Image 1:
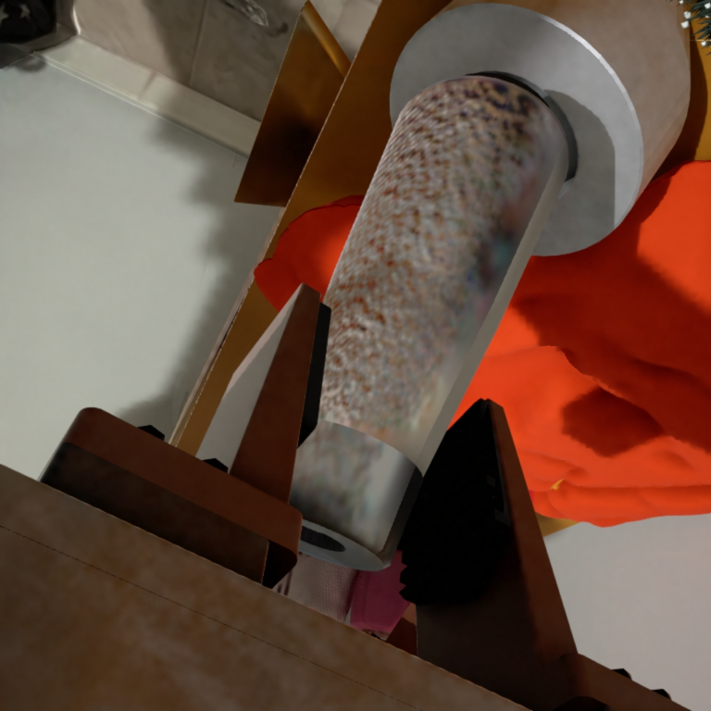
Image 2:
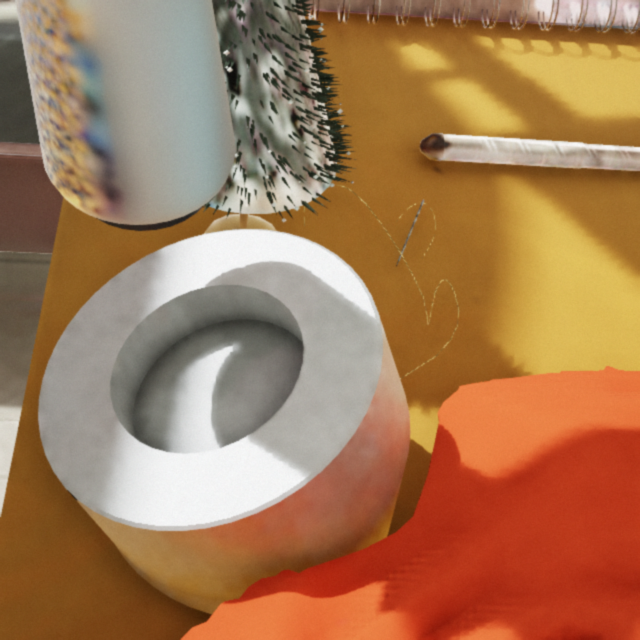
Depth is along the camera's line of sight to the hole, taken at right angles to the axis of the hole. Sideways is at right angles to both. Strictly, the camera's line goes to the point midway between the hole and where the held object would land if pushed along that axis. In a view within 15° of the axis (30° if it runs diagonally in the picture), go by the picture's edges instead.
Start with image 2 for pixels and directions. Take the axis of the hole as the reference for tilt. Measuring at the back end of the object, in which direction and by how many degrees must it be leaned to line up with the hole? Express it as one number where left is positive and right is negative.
+13°
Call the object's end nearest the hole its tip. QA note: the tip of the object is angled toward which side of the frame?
Left
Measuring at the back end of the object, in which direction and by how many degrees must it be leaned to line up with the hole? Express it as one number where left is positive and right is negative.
+13°
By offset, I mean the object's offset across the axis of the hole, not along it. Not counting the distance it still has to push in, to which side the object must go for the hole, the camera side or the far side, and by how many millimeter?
To the camera side, 30.5 mm.
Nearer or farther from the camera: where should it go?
nearer
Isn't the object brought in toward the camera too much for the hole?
No
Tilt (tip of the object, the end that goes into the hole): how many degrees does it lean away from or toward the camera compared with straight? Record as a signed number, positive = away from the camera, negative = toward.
7°
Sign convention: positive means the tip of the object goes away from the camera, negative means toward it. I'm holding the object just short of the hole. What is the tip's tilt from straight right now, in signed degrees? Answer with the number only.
7
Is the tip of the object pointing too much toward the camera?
No
